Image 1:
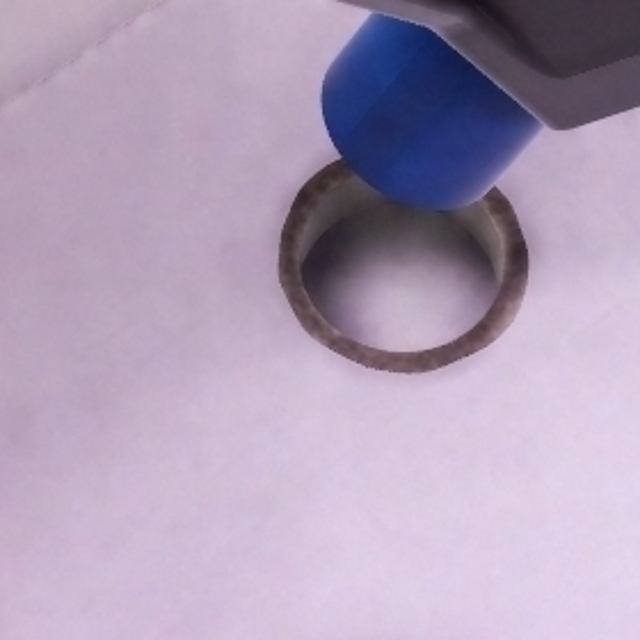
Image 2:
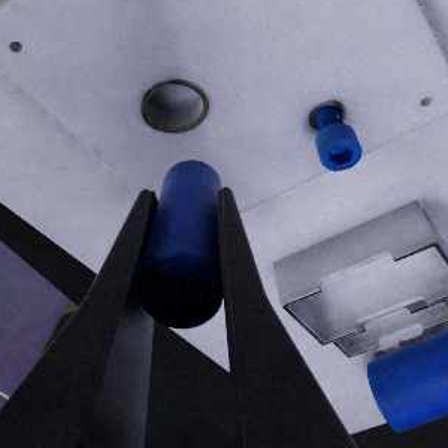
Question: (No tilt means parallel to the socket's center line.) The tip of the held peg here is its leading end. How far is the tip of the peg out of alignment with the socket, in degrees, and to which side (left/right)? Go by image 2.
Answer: 4 degrees, right

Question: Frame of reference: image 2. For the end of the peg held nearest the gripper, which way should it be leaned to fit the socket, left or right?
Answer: right

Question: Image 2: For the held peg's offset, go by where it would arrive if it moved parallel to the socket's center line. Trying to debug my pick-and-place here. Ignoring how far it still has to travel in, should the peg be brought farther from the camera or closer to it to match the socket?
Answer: Closer

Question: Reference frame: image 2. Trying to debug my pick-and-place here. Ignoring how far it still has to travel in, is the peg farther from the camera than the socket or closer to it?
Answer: Farther

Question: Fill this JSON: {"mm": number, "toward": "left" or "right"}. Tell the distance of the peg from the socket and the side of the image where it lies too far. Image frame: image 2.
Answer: {"mm": 4, "toward": "right"}

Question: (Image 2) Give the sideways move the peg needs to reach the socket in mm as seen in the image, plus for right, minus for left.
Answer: -4 mm

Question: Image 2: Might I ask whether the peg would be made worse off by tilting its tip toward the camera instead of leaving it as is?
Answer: No

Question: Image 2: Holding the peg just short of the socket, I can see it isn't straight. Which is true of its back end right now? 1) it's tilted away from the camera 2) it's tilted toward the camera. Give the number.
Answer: 2
